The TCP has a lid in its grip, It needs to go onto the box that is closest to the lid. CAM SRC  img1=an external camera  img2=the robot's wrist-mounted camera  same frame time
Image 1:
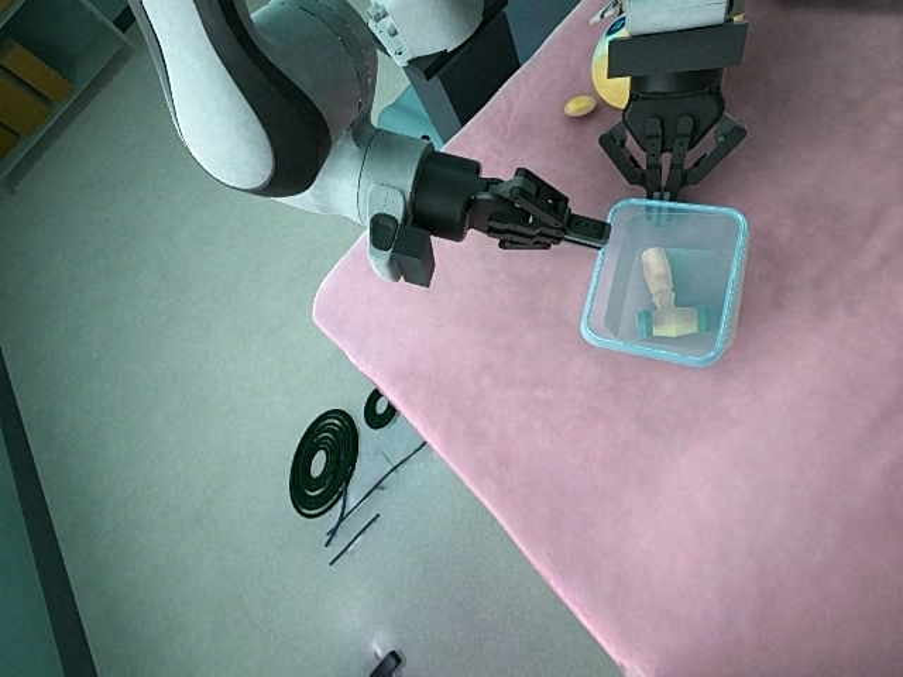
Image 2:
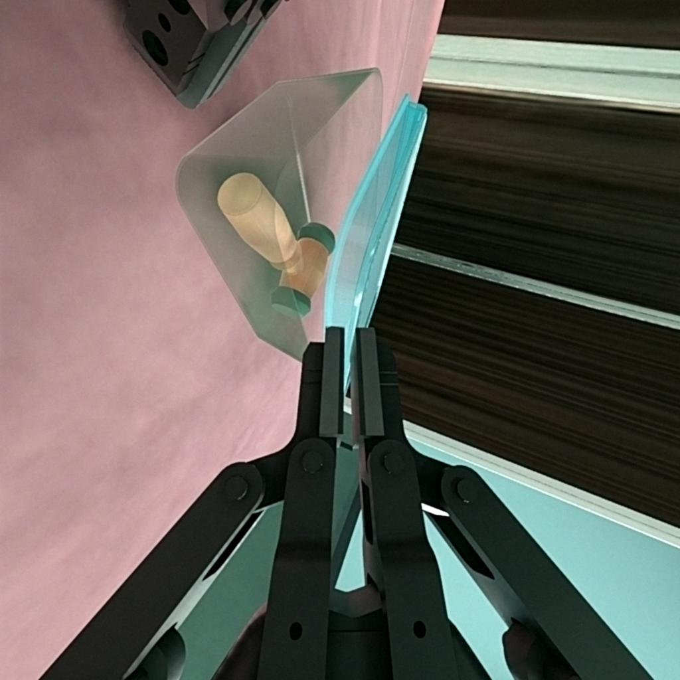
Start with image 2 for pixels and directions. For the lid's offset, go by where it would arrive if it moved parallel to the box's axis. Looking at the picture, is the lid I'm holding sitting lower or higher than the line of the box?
lower
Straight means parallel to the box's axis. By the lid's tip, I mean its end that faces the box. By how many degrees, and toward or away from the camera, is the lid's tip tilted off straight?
8 degrees, toward the camera.
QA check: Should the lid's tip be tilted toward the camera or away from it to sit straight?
The tip should be tilted 8° away from the camera.
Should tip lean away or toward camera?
away
